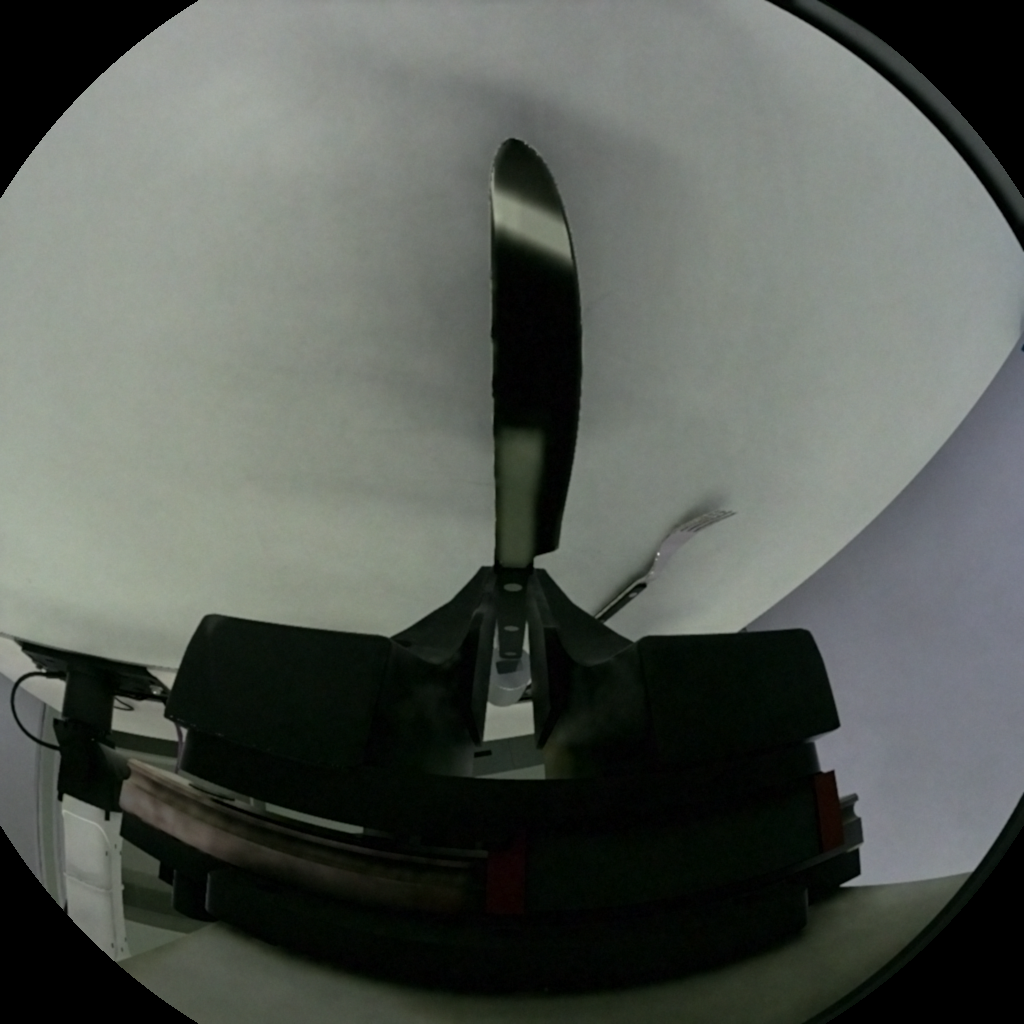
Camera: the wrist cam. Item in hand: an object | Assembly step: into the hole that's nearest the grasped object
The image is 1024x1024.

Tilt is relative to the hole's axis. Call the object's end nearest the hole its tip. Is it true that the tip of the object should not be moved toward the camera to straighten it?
No

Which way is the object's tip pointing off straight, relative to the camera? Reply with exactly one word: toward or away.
away

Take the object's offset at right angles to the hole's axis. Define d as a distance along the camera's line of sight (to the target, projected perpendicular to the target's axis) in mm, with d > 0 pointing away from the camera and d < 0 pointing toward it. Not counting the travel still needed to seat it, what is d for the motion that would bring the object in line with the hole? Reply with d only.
-6.1

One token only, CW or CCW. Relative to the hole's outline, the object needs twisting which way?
CCW

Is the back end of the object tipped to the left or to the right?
left

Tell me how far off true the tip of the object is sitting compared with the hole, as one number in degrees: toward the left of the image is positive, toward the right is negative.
-4°

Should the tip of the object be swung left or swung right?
It should be swung left.
